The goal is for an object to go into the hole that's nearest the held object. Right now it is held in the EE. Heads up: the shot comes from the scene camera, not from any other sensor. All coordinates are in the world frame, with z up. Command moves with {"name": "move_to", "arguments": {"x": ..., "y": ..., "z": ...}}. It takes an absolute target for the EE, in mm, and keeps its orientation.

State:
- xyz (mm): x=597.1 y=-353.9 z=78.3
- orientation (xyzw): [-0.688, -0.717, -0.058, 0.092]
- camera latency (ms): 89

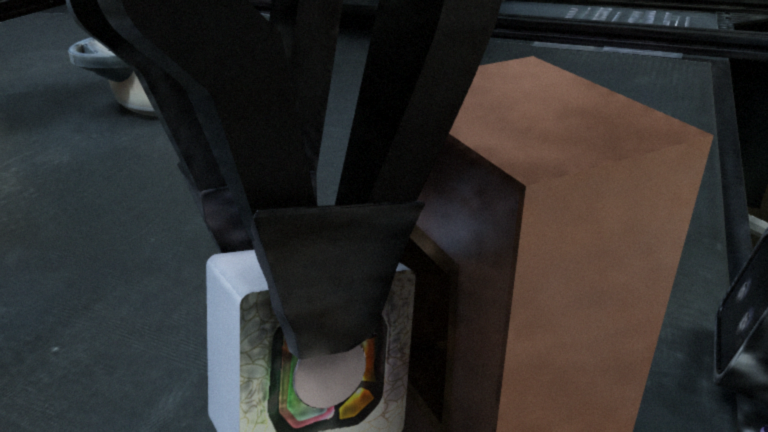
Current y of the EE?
-353.9 mm
